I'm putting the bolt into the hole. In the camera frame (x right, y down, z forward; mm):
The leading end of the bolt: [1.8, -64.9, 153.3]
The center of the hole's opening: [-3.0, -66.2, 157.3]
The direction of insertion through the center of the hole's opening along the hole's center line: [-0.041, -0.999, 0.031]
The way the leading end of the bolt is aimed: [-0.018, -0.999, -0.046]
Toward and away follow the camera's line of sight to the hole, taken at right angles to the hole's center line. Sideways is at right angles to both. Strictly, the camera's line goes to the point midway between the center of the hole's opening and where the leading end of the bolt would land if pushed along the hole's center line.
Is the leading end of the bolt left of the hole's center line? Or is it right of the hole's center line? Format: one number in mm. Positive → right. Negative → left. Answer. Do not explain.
4.8
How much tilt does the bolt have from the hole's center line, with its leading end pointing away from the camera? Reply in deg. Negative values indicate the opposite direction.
-4
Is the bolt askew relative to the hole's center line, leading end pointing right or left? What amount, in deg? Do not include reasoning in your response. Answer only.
right, 1°
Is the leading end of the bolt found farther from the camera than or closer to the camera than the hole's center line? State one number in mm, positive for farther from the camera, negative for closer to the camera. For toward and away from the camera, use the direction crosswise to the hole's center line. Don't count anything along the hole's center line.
-3.9
